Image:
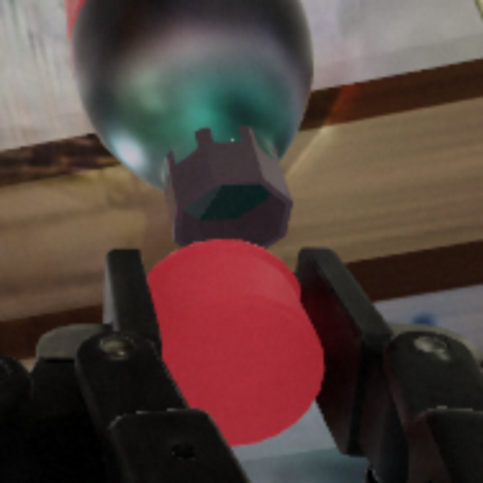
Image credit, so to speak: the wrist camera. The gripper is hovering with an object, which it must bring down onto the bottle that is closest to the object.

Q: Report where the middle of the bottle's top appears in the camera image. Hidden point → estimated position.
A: (231, 222)
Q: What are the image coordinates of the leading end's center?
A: (216, 317)
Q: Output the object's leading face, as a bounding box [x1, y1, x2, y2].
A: [130, 237, 304, 390]
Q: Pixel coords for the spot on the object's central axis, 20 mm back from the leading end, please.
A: (236, 374)
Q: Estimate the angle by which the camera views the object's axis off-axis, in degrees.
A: 31°
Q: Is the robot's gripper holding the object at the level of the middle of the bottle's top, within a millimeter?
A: No
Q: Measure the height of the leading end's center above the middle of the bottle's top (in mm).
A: 26 mm
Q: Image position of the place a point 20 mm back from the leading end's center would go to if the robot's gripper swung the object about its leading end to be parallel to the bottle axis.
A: (237, 405)
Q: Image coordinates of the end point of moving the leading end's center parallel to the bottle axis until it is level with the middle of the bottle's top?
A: (195, 223)
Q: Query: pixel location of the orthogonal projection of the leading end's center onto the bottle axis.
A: (257, 315)
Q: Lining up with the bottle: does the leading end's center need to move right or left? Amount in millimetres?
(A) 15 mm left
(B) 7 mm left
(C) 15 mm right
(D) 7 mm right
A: D
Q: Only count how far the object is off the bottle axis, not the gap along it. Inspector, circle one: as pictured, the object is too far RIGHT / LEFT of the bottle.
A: Left
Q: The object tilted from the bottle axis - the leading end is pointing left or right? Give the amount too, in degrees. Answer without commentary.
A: Left, 4°
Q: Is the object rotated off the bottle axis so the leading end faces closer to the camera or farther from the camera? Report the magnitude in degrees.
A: Farther, 21°
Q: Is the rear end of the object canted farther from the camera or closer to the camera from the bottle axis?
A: Closer
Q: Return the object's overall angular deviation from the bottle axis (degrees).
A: 21°
